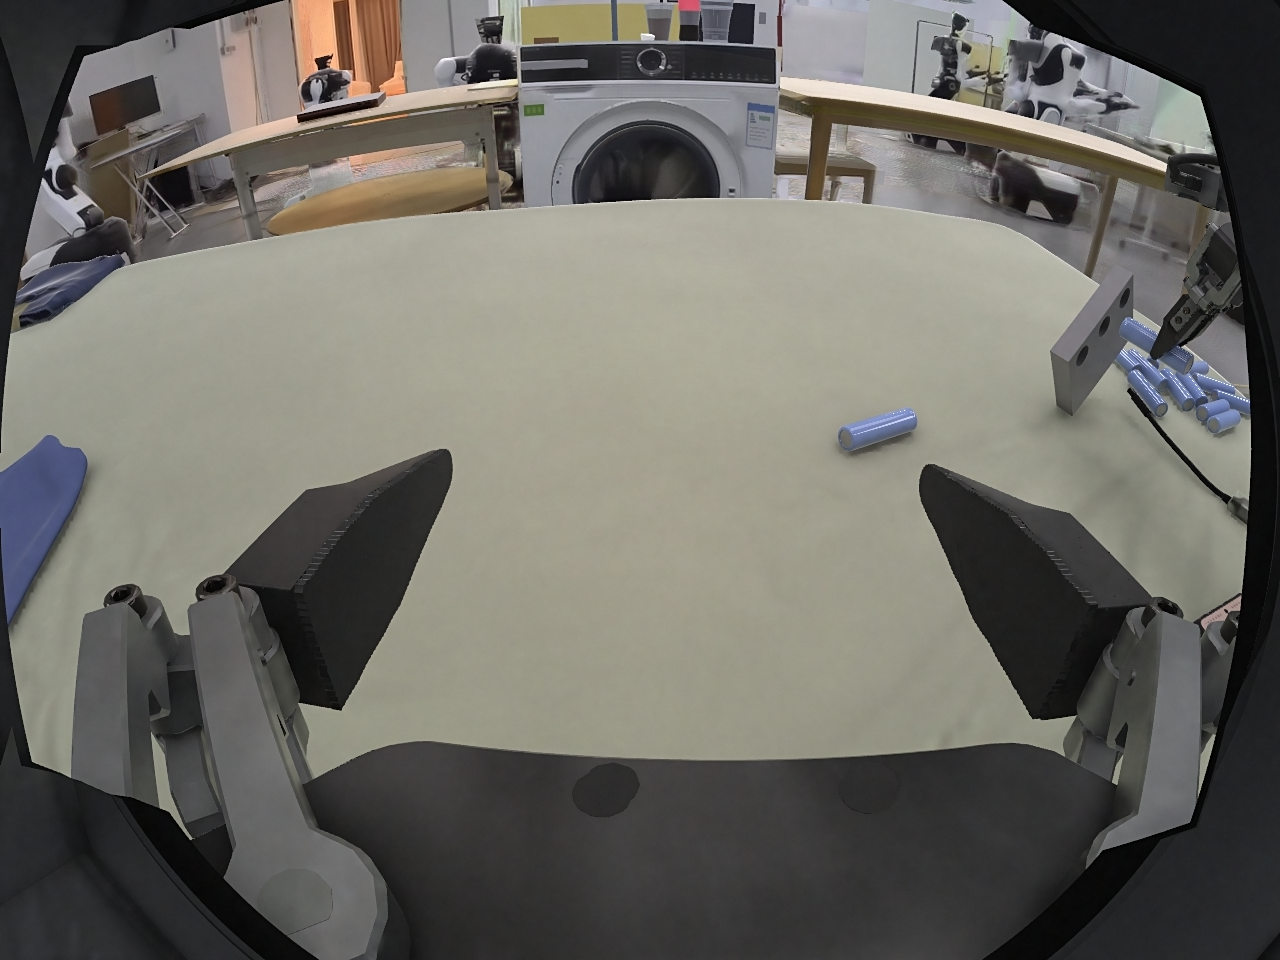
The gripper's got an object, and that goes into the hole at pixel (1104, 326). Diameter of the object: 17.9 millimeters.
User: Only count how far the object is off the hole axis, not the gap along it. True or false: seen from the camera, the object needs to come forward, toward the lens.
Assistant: False
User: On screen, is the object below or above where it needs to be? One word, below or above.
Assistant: above
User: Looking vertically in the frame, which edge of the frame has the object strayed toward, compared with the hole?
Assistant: The top edge
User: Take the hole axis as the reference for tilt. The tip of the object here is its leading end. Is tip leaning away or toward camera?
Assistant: away
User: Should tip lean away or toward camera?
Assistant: toward
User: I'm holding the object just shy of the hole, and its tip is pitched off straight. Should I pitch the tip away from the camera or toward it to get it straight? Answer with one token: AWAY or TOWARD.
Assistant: TOWARD
